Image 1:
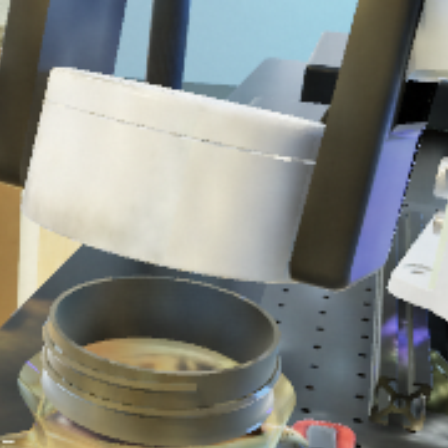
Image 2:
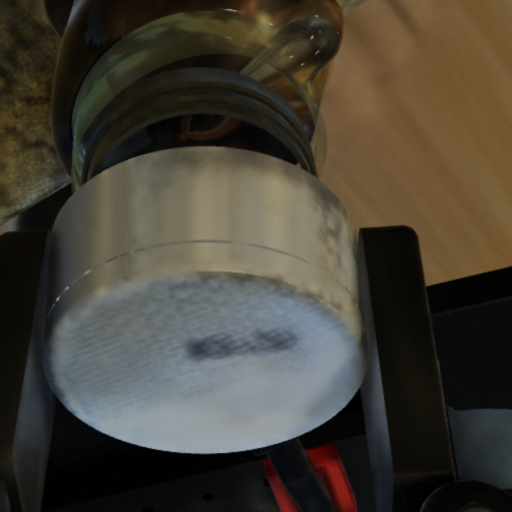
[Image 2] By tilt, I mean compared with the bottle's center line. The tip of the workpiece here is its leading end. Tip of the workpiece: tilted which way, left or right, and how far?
2° to the right

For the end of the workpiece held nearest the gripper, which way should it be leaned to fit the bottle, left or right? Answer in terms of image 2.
right

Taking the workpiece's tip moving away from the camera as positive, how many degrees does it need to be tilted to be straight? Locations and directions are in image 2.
12°

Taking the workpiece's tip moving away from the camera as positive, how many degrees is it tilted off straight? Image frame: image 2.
-12°

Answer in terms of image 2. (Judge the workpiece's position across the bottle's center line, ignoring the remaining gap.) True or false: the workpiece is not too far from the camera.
True

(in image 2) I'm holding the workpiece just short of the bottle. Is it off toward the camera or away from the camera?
It's off toward the camera.
